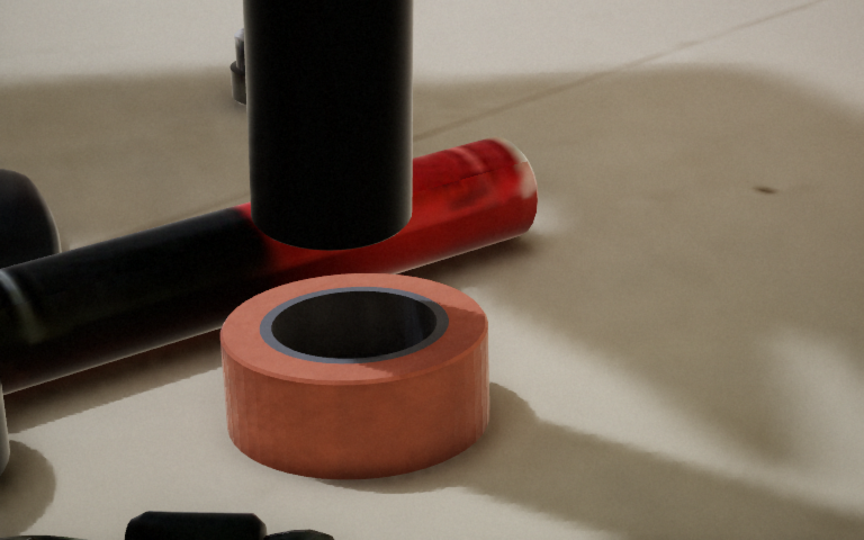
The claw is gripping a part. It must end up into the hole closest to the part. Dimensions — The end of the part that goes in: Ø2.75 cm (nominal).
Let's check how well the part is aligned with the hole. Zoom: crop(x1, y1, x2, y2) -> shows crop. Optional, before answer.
crop(90, 0, 600, 510)
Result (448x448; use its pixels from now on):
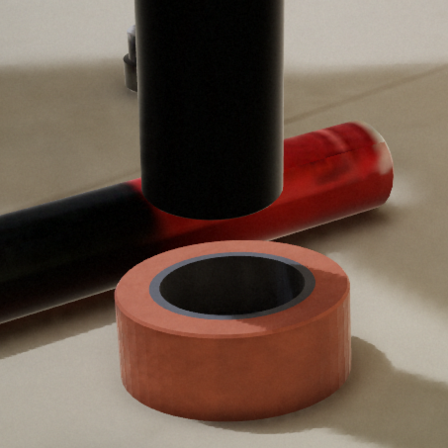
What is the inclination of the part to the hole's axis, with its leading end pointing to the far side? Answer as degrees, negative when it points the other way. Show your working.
If it were straight, the part would be seen about 70° from end-on
It's seen about 63° from end-on
Its back end leans 70 - 63 = 7° to the near side, so its leading end points to the far side
So: 7
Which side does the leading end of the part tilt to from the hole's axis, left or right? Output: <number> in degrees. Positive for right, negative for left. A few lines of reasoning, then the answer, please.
Leading end at x=212, y=188
30 mm back along its center line: x=210, y=44
If it were straight, that would be at x=204, y=39
The difference has a component of 5.4 px right
At about 5.35 px/mm, that's 5.4 / 5.35 = 1.0 mm
Its back end leans asin(1.0 / 30) = 2° that way, so its leading end points left
So: -2
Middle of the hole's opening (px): x=232, y=284
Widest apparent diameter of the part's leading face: 141 px
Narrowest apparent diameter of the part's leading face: 63 px
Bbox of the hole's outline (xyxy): [159, 255, 304, 315]
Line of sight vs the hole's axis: 66°
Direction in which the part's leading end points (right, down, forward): [-0.01, 0.88, 0.48]
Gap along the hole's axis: 19.5 mm
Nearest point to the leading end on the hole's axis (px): x=227, y=192
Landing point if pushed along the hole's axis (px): x=217, y=279
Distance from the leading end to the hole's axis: 3.9 mm
